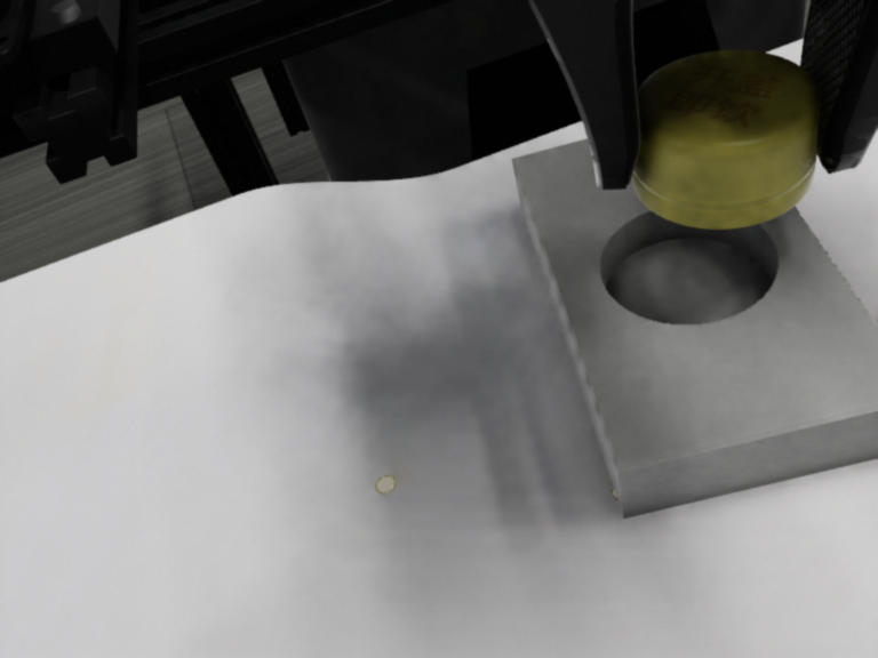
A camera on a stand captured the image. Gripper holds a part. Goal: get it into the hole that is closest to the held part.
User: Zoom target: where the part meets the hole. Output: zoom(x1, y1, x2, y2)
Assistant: zoom(408, 0, 878, 470)
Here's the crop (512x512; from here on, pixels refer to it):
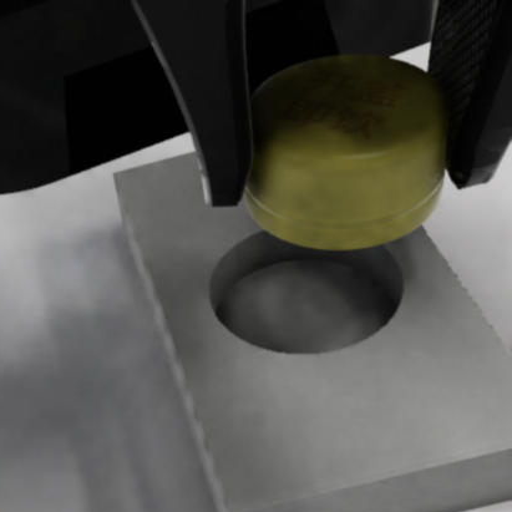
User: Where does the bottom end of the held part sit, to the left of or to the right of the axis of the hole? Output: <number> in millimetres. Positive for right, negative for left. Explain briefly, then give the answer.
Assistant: Leading end at (340, 188), hole at (303, 284)
Gap along the axis ≈ 21.1 mm
Pushed straight in, it lands at (337, 280)
Its miss has a component of 34.2 px right
Scale that way ≈ 5.72 px/mm
Offset = 34.2 / 5.72 = 6.0 mm
Answer: 6.0
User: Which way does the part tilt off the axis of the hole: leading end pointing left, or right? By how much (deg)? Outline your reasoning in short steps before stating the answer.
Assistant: Leading end at (340, 188)
10 mm back along its center line: (342, 138)
If it were straight, that would be at (341, 138)
The difference has a component of 0.8 px right
At about 6.67 px/mm, that's 0.8 / 6.67 = 0.1 mm
Its tail end leans asin(0.1 / 10) = 1° that way, so its leading end points left
Answer: Left, 1°
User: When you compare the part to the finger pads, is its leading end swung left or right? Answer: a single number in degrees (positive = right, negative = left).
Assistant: 1
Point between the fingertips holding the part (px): (339, 159)
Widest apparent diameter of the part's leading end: 198 px
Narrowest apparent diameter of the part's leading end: 117 px
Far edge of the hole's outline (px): (304, 222)
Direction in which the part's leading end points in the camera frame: [0.20, 0.67, 0.71]
